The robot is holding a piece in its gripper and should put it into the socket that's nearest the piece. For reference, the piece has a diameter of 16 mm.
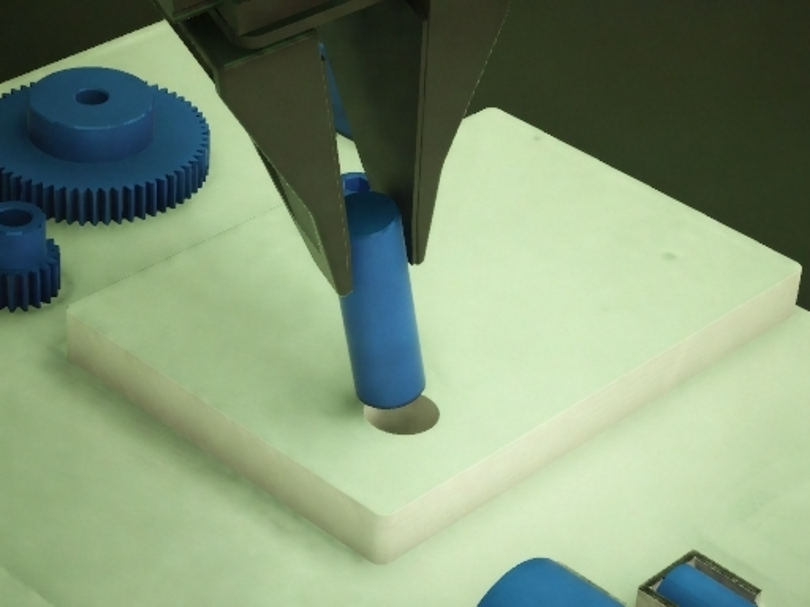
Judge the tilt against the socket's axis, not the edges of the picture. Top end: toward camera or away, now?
toward
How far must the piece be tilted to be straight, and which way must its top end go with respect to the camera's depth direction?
7.9 degrees, top end away from the camera
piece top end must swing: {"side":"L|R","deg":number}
{"side":"R","deg":10.1}
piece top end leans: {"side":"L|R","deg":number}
{"side":"L","deg":10.1}
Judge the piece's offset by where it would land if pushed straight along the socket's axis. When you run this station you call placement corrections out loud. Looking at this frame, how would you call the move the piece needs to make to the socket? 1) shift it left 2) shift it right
2
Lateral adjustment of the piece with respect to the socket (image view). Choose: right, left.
Right
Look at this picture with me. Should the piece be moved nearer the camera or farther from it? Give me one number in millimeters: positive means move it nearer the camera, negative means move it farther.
+3 mm
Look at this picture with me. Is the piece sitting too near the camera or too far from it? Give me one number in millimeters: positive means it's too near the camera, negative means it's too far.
-3 mm
